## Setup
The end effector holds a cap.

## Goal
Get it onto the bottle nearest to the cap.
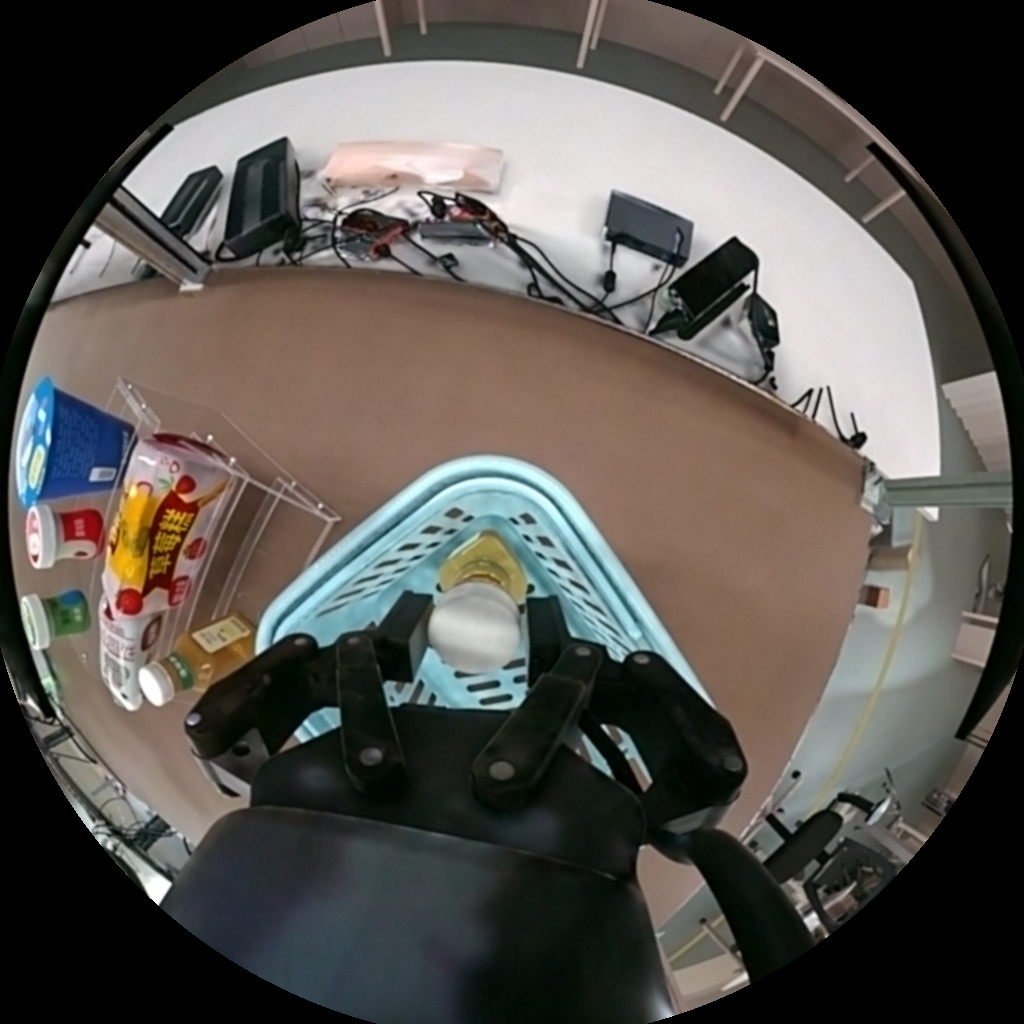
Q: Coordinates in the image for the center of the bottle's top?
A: (479, 604)
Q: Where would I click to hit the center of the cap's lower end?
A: (477, 619)
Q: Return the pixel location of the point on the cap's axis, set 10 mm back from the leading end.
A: (475, 629)
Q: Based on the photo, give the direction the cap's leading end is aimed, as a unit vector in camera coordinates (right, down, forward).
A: [0.00, -0.16, 0.99]
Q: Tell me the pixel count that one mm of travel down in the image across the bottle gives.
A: 1.7
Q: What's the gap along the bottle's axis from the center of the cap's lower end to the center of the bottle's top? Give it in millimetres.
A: Unclear from nearly end-on: roughly 43 to 65 mm. A side view would settle it.
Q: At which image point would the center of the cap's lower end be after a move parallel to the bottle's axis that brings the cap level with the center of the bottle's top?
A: (481, 594)
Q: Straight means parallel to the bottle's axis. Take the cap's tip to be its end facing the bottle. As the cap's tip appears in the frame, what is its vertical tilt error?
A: Tip tilted up
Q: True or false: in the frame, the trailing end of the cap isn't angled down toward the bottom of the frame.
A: False
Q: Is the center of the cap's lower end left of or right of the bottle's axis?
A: right
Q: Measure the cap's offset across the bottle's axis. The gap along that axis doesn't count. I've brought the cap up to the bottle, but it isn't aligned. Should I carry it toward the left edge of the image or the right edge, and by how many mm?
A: The left edge, 1 mm
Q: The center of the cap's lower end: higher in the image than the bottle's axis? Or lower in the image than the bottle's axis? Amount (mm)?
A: higher, 6 mm
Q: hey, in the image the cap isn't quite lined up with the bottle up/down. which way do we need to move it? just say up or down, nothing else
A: down
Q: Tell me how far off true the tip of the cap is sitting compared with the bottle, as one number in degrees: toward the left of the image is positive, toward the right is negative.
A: -3°
